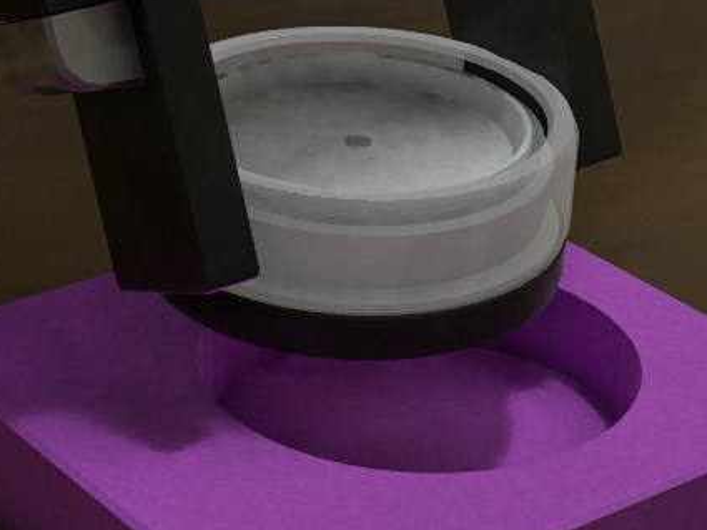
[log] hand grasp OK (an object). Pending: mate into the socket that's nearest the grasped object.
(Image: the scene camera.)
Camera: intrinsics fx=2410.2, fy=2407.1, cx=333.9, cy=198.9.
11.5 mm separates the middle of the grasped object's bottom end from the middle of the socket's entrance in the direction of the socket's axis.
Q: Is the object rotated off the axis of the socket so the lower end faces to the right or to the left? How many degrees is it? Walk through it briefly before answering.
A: Lower end at x=350, y=259
20 mm back along its center line: x=357, y=126
If it were straight, that would be at x=354, y=125
The difference has a component of 3.1 px to the right
At about 7.45 px/mm, that's 3.1 / 7.45 = 0.4 mm
Its rear end leans asin(0.4 / 20) = 1° that way, so its lower end points to the left
Answer: 1° left
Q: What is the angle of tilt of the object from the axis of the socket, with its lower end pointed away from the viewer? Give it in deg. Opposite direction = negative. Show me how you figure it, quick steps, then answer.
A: If it were straight, the object would be seen about 64° from end-on
It's seen about 63° from end-on
Its rear end leans 64 - 63 = 1° toward the viewer, so its lower end points away from the viewer
Answer: 1
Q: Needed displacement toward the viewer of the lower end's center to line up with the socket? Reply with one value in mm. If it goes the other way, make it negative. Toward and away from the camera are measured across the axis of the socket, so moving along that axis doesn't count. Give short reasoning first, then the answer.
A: Lower end at x=350, y=259, socket at x=419, y=357
Gap along the axis ≈ 11.5 mm
Pushed straight in, it lands at x=348, y=333
Its miss has a component of 21.2 px away from the viewer
Scale that way ≈ 3.42 px/mm
Offset = 21.2 / 3.42 = 6.2 mm
Answer: 6.2
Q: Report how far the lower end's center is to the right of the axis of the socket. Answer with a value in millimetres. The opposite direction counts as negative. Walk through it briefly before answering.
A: Lower end at x=350, y=259, socket at x=419, y=357
Gap along the axis ≈ 11.5 mm
Pushed straight in, it lands at x=348, y=333
Its miss has a component of 71.2 px to the left
Scale that way ≈ 7.22 px/mm
Offset = 71.2 / 7.22 = 9.9 mm
Answer: -9.9
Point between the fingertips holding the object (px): x=382, y=253
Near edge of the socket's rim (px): x=418, y=473
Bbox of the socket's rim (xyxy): [196, 258, 641, 473]
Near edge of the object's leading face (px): x=343, y=363
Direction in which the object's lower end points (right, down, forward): [-0.04, 0.90, 0.44]
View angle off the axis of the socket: 61°
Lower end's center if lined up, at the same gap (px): x=422, y=282
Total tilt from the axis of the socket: 2°
